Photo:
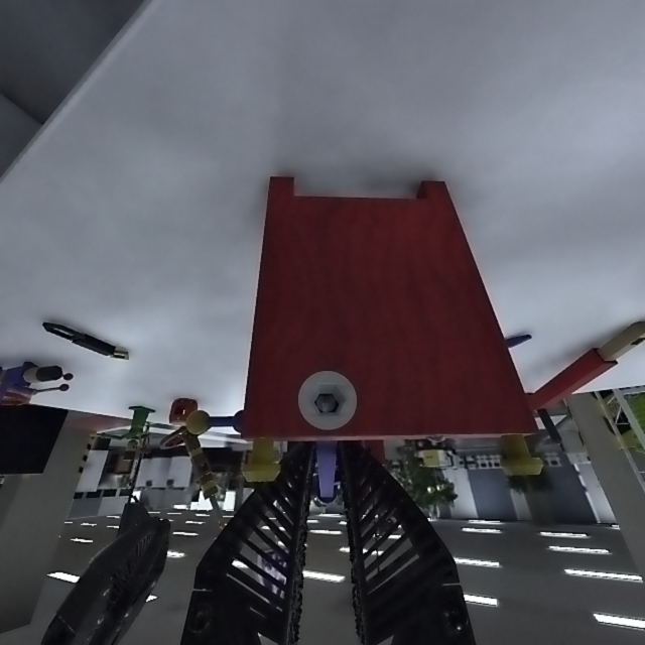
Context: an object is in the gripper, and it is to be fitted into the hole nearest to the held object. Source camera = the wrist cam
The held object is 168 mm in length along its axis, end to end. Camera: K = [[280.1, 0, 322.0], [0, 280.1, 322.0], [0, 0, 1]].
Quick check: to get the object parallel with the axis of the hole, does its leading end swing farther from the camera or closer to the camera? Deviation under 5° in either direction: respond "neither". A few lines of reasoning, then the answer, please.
Leading end at [325, 390]
50 mm back along its center line: [326, 446]
If it were straight, that would be at [319, 422]
The difference has a component of 21.7 px closer to the camera
At about 2.43 px/mm, that's 21.7 / 2.43 = 8.9 mm
Its tail end leans asin(8.9 / 50) = 10° that way, so its leading end points farther from the camera
Final answer: Closer

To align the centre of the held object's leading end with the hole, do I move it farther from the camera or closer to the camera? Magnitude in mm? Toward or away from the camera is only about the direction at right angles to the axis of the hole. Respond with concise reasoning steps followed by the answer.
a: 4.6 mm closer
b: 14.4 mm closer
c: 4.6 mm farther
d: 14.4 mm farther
Leading end at [325, 390], hole at [326, 405]
Gap along the axis ≈ 1.4 mm
Pushed straight in, it lands at [326, 389]
Its miss has a component of 16.2 px farther from the camera
Scale that way ≈ 3.51 px/mm
Offset = 16.2 / 3.51 = 4.6 mm
Final answer: a

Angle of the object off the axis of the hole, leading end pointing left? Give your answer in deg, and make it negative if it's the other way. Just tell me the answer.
6
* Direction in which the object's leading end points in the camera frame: [-0.01, -0.66, -0.75]
